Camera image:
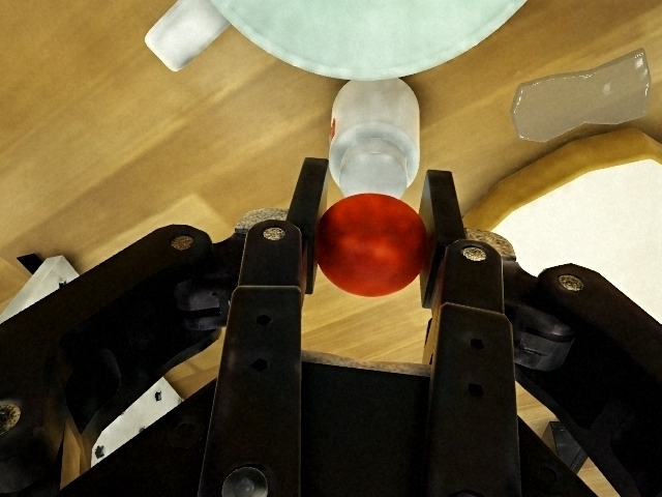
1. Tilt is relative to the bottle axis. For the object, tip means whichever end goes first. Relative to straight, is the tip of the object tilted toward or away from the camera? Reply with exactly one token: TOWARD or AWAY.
AWAY
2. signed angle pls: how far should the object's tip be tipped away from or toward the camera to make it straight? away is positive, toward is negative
-3°
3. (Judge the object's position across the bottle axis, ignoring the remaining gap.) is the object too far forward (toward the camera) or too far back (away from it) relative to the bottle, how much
too far forward, 3 mm
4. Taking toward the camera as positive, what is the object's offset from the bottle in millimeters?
3 mm
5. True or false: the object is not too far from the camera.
True
